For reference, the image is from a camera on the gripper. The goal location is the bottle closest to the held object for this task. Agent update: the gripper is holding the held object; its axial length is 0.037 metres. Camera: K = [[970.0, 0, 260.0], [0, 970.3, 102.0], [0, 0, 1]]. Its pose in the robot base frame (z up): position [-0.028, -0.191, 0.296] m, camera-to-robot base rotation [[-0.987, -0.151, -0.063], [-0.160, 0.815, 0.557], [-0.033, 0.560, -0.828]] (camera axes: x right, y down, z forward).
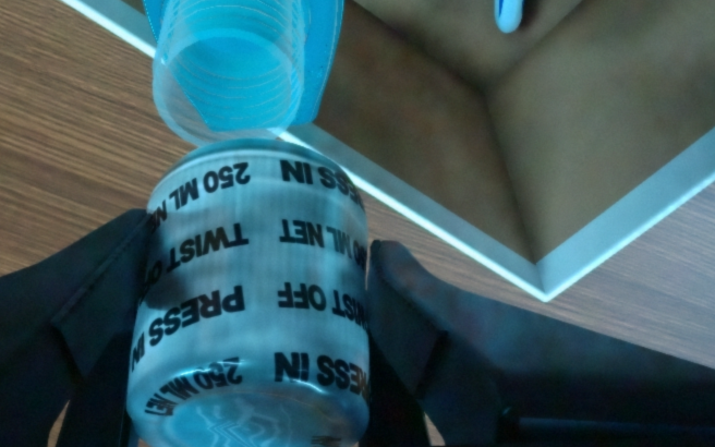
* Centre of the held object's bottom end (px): x=257, y=200
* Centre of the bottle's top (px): x=226, y=92
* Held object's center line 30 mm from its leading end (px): x=249, y=383
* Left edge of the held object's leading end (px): x=154, y=193
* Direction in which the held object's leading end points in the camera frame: [0.03, -0.74, 0.67]
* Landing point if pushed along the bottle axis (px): x=260, y=146
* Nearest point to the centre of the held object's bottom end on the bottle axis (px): x=220, y=143
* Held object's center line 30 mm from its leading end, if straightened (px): x=248, y=352
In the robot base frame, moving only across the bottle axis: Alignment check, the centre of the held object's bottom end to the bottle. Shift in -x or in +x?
+x
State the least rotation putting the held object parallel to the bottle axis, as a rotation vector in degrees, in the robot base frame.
[13, 2, 0]
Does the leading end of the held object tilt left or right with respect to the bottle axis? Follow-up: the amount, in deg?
Left, 1°
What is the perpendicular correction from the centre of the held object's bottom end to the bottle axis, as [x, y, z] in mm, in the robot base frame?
[6.9, -9.5, 0.0]
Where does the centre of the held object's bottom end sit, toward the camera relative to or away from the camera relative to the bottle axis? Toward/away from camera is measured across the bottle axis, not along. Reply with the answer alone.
Away
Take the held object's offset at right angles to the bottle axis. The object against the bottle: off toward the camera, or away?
away
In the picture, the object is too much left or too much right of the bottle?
Too much right
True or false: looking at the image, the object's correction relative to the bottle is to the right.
False
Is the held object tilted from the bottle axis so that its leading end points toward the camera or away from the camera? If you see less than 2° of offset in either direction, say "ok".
Toward
